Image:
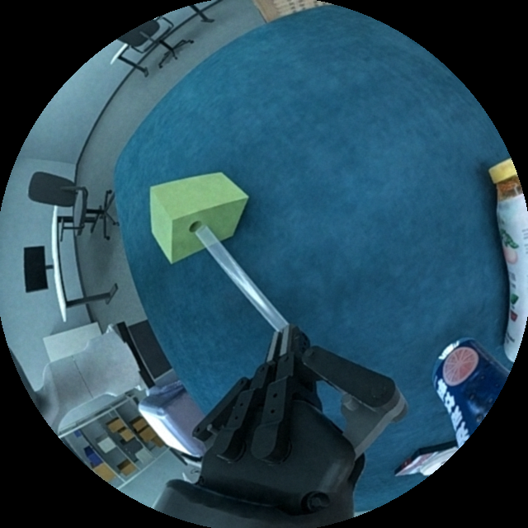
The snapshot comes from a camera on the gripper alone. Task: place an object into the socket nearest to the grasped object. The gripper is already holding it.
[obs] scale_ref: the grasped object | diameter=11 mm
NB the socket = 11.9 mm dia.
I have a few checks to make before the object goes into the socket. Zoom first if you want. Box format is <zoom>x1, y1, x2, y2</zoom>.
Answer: <zoom>150, 190, 250, 290</zoom>
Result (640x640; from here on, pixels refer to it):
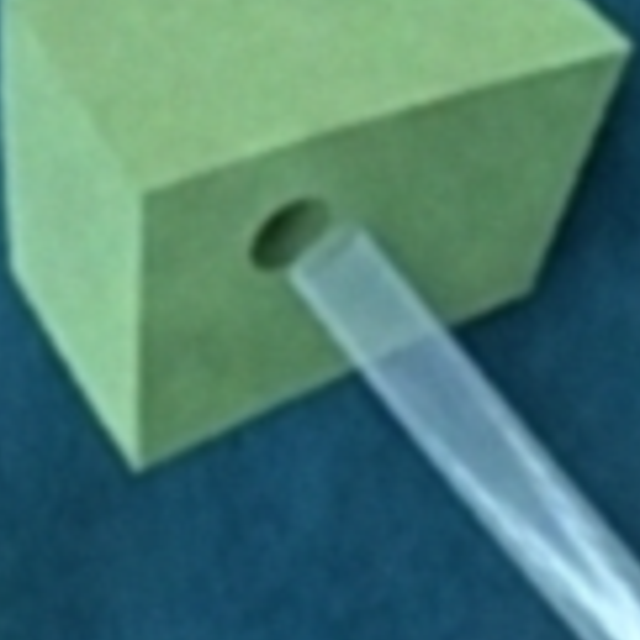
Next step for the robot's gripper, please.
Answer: Swing the object's back end 14° toward the camera, pivoting on its leading end. Move the object 2.0 mm left and 3.3 mm toward the camera. Then slide it straight in.
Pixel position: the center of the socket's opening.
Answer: (290, 234)
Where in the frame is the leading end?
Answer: (325, 251)
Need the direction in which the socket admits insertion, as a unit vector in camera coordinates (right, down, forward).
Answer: [-0.66, -0.72, 0.20]
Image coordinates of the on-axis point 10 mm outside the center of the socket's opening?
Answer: (333, 287)
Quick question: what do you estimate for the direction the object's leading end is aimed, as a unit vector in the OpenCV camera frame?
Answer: [-0.64, -0.77, -0.03]
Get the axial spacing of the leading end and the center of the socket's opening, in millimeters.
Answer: 3.1 mm
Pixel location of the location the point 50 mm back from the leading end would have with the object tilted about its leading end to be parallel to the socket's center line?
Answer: (574, 548)
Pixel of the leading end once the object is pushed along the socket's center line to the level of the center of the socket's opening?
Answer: (312, 235)
